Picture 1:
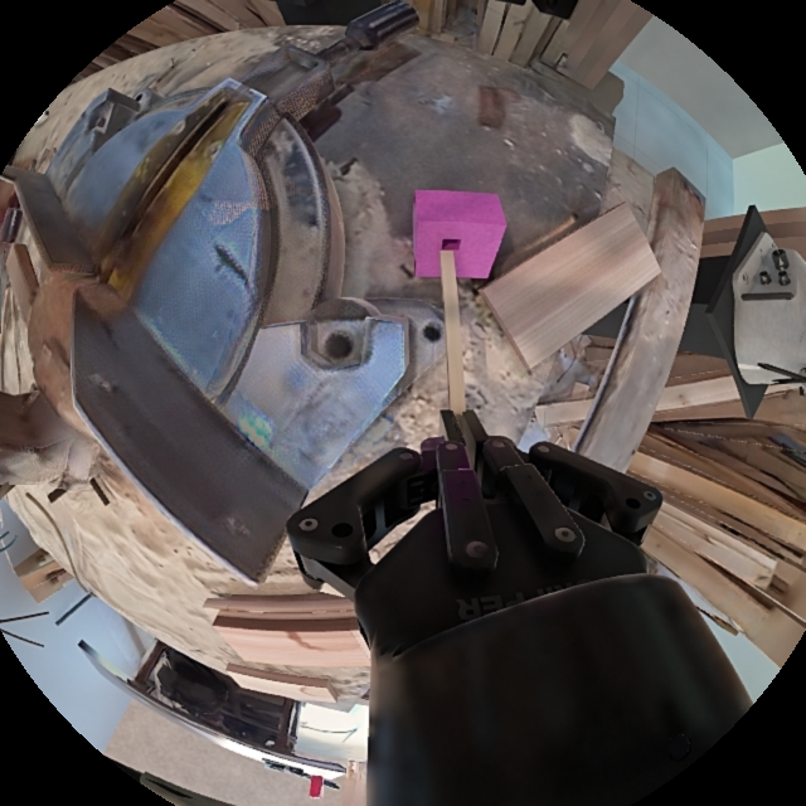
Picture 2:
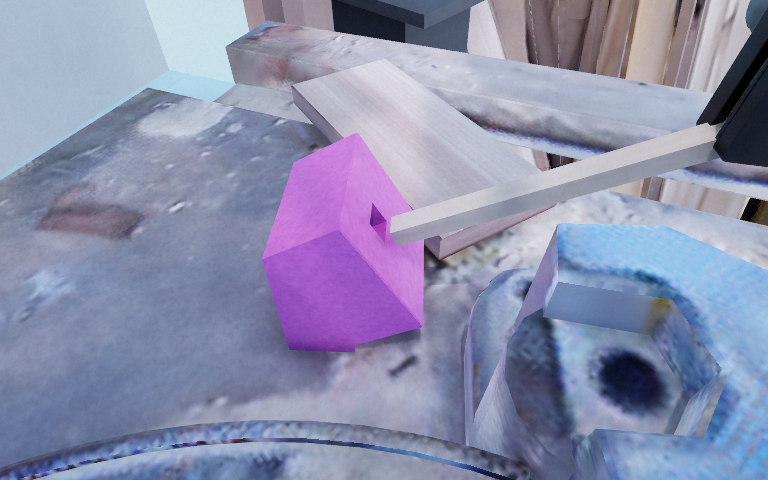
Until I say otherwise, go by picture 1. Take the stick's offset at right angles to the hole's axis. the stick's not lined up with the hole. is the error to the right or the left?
to the left

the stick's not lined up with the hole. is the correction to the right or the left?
to the right

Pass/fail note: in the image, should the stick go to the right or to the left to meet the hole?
To the right

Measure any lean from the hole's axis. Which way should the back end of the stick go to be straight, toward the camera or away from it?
Toward the camera, by 6°.

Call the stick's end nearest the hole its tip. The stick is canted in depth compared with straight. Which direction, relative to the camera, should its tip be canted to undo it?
Away from the camera

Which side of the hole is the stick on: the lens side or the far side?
the far side

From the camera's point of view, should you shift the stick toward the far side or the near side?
The near side

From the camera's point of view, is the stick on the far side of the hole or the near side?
The far side
